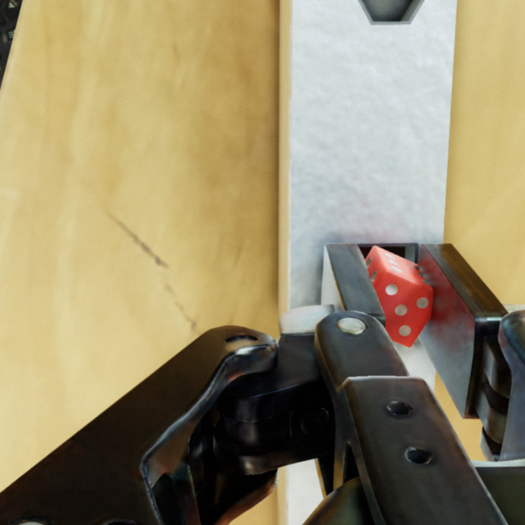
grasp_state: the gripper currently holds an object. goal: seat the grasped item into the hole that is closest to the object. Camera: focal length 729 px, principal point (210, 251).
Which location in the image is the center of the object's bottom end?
(385, 282)

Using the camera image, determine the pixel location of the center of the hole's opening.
(380, 278)

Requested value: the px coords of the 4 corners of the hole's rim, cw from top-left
(348, 247), (415, 246), (412, 309), (347, 310)

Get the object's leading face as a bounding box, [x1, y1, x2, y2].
[343, 244, 428, 319]

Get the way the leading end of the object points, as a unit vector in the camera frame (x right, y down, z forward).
[0.03, -0.38, 0.93]

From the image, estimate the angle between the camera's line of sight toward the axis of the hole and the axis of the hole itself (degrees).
20 degrees

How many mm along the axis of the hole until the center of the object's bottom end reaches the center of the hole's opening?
3 mm

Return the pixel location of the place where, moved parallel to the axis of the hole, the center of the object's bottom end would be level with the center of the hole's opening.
(382, 278)

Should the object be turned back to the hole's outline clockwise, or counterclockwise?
counterclockwise

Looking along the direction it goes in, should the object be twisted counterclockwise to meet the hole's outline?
Yes.

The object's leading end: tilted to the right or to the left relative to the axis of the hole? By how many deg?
right, 2 degrees

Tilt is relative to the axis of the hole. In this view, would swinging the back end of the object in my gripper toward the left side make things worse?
Yes

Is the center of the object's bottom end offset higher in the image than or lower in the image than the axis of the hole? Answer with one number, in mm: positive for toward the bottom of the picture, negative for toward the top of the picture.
0

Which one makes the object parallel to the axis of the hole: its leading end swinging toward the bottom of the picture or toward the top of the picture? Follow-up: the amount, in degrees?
down, 9 degrees

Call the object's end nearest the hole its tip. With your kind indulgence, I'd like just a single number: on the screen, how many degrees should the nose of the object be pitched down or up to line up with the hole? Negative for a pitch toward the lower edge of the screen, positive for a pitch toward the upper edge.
-9°

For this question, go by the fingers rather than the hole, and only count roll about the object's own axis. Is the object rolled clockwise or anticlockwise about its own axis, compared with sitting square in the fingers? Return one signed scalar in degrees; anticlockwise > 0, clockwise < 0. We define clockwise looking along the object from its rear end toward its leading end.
-26

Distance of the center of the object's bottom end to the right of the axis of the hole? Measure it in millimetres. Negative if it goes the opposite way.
0
